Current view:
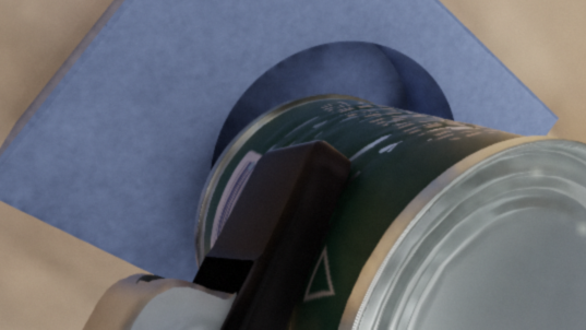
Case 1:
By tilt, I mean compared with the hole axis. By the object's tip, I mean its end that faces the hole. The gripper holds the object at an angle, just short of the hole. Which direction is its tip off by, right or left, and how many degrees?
Left, 8 degrees

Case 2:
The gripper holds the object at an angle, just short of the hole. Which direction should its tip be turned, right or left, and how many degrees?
Right, 8 degrees

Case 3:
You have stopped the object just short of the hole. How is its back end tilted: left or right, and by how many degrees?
Right, 8°

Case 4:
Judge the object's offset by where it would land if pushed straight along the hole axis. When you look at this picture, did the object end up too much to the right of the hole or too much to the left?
left

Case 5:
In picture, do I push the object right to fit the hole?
Yes

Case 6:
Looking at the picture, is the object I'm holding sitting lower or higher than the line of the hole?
lower

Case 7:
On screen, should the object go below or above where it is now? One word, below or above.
above

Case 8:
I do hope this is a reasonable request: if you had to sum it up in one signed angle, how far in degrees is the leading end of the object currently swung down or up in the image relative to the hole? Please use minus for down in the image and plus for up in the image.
-8°

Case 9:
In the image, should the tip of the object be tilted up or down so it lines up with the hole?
up
